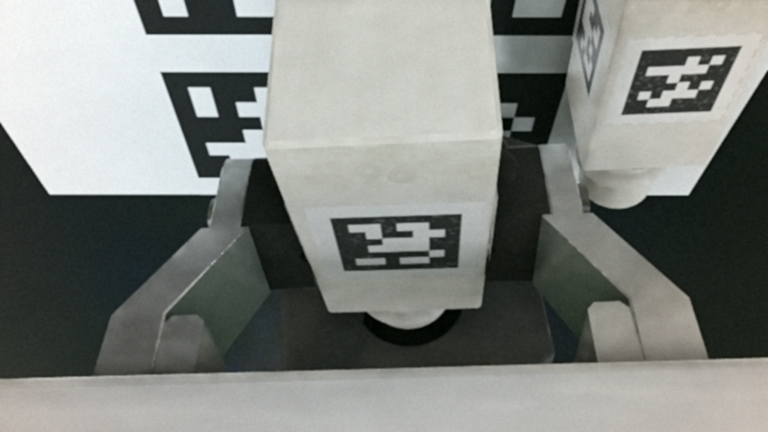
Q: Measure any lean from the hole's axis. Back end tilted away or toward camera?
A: toward
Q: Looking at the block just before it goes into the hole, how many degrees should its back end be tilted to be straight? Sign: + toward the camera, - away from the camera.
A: -5°
